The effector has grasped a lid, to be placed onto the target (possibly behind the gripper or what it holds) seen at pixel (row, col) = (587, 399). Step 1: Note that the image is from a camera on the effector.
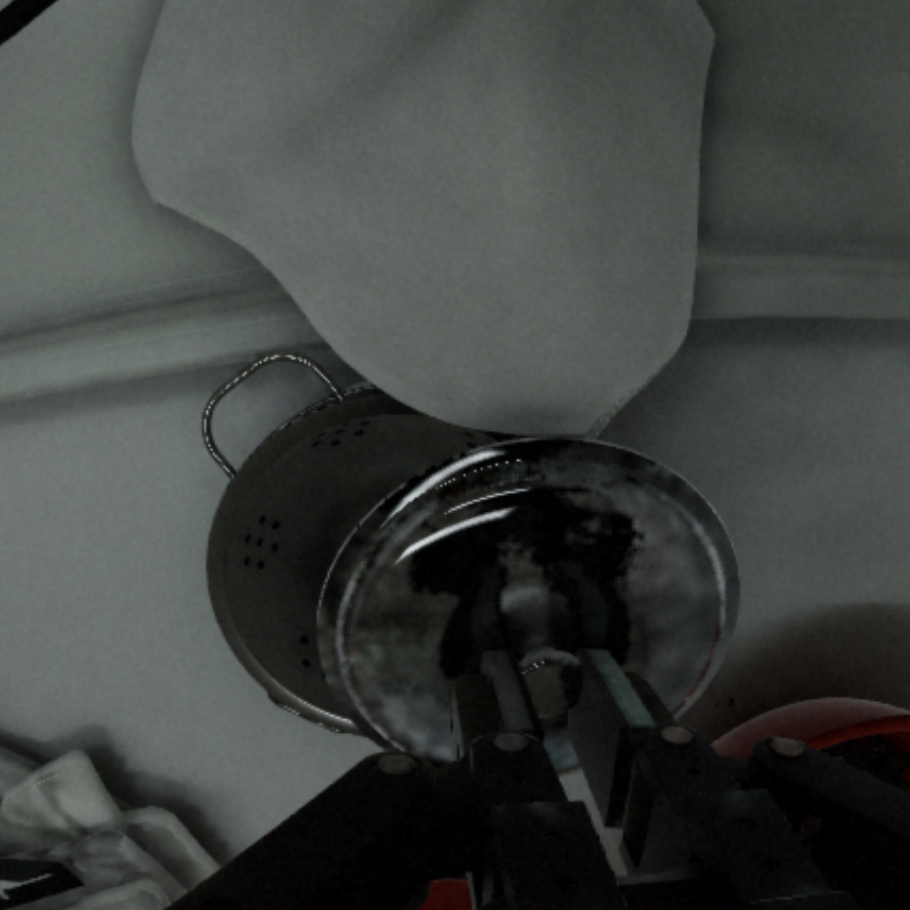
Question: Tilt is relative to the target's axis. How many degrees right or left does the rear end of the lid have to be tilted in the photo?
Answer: 1.6° left.
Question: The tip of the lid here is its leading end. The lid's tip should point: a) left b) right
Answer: b
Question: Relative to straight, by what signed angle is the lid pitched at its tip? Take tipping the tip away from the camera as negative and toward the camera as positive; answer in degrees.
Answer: +6.4°
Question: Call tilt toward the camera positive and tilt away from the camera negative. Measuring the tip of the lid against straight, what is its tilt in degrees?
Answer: +6.4°
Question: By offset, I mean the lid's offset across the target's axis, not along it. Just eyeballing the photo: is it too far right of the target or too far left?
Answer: It's too far right.
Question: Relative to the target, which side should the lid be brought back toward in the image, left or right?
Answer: Left
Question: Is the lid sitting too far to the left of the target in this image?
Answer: No
